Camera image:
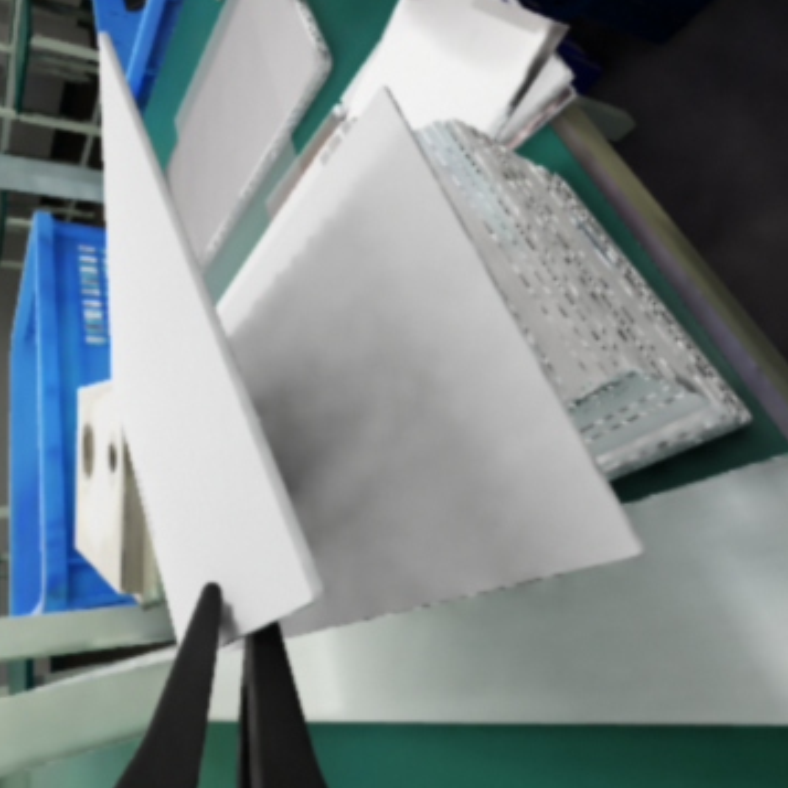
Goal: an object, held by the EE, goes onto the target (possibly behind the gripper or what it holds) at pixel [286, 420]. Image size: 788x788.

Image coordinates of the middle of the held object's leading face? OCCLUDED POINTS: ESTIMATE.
[158, 423]
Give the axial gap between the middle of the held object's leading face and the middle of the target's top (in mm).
40.5 mm
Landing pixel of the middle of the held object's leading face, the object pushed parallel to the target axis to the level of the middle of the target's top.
[286, 422]
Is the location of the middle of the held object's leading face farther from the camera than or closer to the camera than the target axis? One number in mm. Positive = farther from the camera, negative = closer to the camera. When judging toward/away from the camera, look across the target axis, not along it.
+0.5
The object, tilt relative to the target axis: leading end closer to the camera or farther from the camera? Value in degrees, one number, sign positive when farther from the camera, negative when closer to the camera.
-11
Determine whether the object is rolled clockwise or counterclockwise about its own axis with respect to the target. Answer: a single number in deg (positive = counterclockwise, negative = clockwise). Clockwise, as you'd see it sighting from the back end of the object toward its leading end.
+2
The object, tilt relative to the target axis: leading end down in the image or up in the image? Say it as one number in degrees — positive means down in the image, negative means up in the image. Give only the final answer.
-13
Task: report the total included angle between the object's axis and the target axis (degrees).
16°
